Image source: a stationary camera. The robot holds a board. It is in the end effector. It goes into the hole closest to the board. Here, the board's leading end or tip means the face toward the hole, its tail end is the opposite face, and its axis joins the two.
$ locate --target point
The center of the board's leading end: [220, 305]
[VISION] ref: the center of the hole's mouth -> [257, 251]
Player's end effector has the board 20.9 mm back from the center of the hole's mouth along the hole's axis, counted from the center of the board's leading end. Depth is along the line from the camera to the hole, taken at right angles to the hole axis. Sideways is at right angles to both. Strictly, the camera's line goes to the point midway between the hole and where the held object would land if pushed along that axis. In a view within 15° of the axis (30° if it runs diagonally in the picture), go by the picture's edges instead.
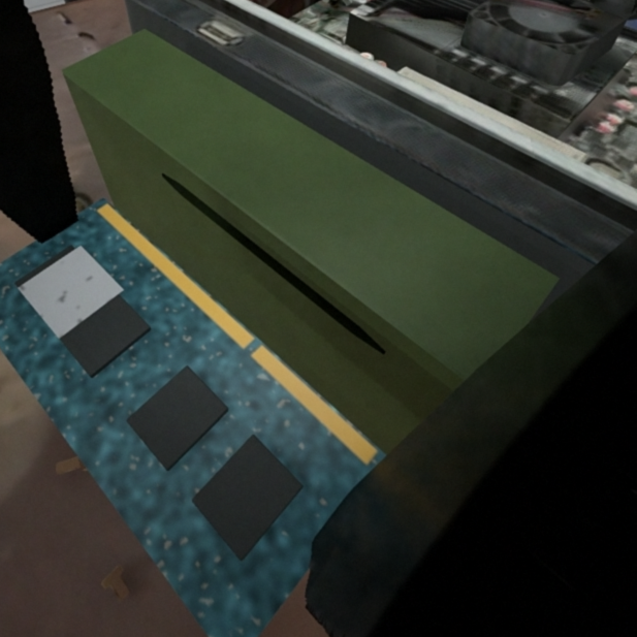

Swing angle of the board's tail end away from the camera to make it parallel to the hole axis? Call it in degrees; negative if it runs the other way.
1

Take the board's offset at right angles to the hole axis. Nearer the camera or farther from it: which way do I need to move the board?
Farther from it.

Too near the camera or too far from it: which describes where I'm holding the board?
Too near the camera.

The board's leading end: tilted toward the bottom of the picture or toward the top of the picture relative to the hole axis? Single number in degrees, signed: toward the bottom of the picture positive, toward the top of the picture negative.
0
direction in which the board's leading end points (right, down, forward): [0.71, -0.58, 0.40]
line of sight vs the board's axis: 73°
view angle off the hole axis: 65°
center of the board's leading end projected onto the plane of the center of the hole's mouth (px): [301, 234]
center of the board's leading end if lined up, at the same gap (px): [188, 309]
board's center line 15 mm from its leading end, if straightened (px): [150, 366]
